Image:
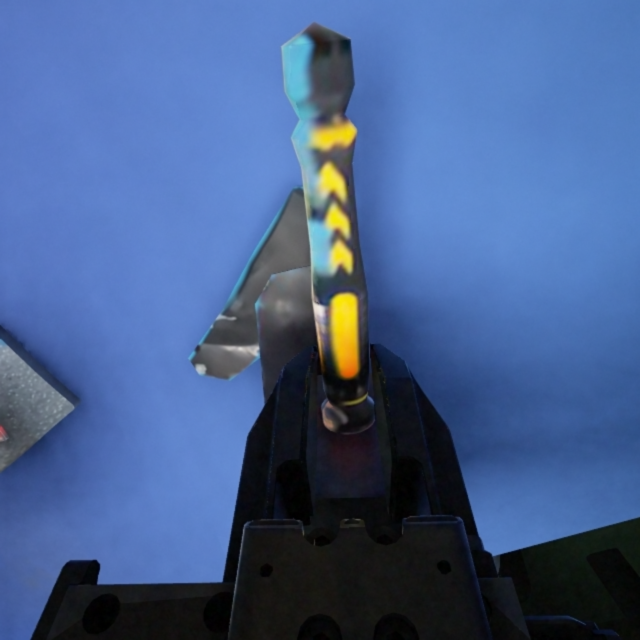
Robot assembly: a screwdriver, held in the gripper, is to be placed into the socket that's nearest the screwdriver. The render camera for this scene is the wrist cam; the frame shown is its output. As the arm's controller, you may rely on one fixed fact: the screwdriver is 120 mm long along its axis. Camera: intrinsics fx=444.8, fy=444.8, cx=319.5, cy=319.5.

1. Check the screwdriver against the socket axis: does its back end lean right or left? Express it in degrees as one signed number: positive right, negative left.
-1

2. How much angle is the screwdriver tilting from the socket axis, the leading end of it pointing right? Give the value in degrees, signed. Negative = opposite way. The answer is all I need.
1

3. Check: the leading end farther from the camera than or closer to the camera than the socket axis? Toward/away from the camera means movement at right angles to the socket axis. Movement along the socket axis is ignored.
Closer

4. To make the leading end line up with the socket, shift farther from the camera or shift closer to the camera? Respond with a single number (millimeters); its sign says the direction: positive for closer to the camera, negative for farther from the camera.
-11

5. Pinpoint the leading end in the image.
[348, 419]

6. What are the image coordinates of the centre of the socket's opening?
[347, 409]

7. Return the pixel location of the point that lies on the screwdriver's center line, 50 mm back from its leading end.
[339, 305]

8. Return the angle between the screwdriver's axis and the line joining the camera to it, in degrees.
41°

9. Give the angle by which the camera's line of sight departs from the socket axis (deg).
43°

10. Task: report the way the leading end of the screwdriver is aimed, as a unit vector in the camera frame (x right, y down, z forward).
[0.10, 0.81, 0.59]

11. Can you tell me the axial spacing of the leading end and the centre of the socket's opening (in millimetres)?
7 mm

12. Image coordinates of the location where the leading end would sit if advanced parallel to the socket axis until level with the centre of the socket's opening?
[349, 431]
